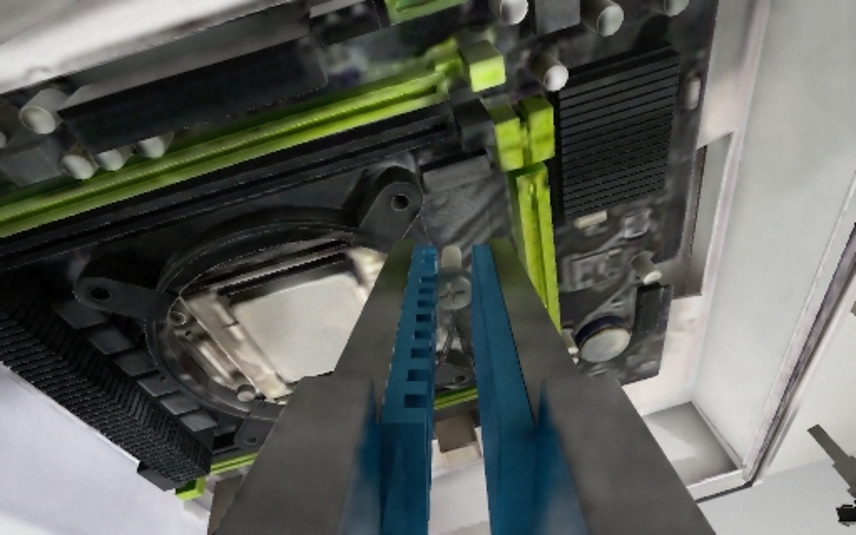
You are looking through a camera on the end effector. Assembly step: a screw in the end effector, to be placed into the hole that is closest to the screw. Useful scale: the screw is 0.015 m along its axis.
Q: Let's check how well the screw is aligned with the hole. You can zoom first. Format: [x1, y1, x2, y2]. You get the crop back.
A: [350, 160, 570, 380]
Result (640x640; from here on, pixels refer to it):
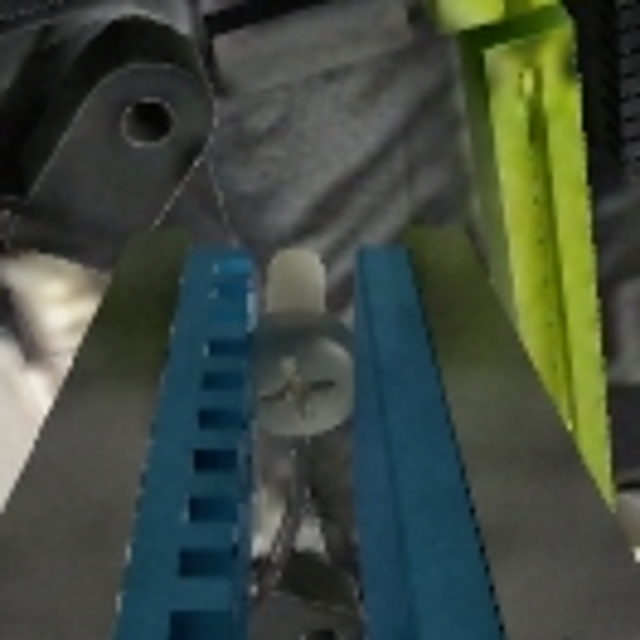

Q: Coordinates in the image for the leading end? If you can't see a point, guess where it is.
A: [296, 269]

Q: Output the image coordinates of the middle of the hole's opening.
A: [148, 123]

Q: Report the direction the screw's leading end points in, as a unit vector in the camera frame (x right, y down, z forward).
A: [0.04, -0.51, 0.86]

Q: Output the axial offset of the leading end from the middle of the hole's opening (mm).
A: 24.2

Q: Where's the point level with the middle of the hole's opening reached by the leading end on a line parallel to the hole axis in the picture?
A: [236, 89]

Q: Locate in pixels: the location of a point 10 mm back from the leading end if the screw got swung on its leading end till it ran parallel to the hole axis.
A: [327, 364]

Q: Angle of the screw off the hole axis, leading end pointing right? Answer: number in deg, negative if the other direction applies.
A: 9

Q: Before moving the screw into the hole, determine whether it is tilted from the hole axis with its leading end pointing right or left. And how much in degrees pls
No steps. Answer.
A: 9° right

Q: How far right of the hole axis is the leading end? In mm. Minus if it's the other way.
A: 7.9

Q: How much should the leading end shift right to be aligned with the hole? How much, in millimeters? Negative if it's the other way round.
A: -7.9

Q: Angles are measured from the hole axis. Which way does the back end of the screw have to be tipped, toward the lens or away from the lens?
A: Away from the lens

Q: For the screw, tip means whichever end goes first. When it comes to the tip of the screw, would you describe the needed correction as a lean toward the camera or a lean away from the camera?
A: Toward
